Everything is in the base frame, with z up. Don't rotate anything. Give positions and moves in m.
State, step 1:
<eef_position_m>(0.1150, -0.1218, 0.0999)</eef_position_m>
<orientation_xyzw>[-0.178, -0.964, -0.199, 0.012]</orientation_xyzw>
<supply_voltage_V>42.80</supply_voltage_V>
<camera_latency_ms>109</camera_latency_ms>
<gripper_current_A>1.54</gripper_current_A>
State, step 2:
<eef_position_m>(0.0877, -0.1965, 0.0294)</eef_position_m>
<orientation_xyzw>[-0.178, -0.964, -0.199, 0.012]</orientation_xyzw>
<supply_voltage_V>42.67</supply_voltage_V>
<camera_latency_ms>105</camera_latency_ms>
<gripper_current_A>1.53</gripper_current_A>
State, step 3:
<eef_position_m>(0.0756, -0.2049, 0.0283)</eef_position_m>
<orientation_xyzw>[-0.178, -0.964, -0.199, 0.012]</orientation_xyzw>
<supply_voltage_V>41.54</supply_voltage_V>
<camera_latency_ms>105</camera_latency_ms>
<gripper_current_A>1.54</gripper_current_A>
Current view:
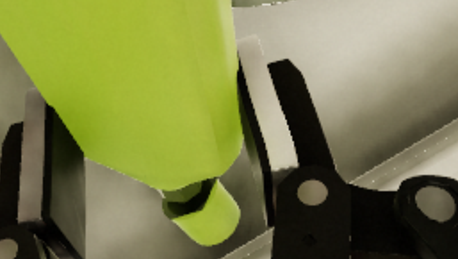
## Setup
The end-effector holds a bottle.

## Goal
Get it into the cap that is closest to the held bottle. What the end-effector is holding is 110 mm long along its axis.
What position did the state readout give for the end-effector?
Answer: (0.0756, -0.2049, 0.0283)
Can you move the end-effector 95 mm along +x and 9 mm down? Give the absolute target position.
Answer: (0.1706, -0.2049, 0.0193)
